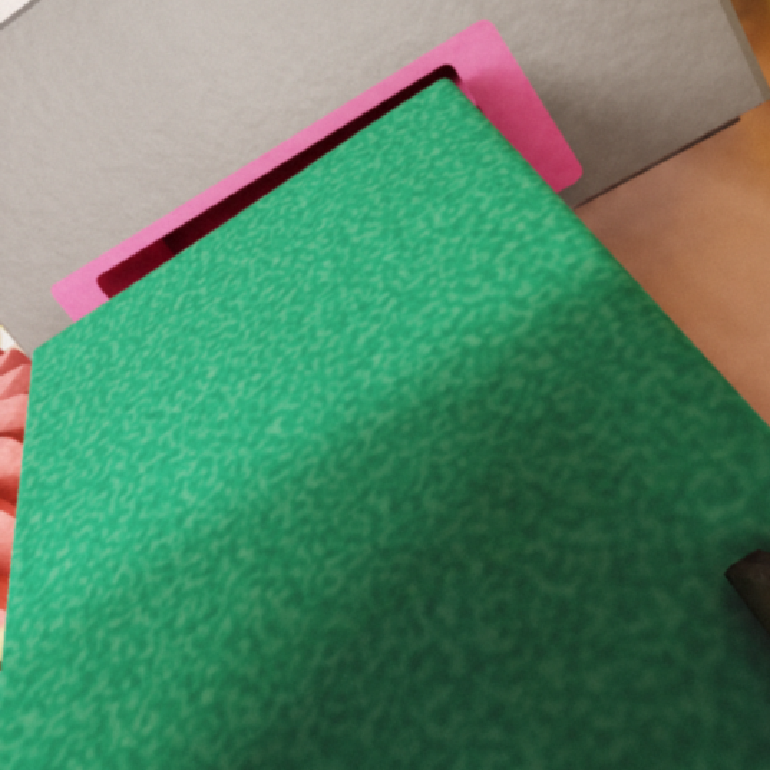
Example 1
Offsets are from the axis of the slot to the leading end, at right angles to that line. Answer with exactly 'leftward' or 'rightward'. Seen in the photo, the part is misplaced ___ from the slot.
rightward
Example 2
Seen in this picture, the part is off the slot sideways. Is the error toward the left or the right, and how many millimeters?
Toward the right, 0.7 mm
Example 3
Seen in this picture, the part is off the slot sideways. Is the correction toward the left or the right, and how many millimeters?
Toward the left, 0.7 mm
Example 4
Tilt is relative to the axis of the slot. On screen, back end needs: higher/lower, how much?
Higher, 15°
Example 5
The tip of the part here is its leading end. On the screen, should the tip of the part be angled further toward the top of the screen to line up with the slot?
No
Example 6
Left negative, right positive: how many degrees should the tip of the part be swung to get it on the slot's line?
23°
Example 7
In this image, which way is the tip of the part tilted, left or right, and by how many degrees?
Left, 23 degrees
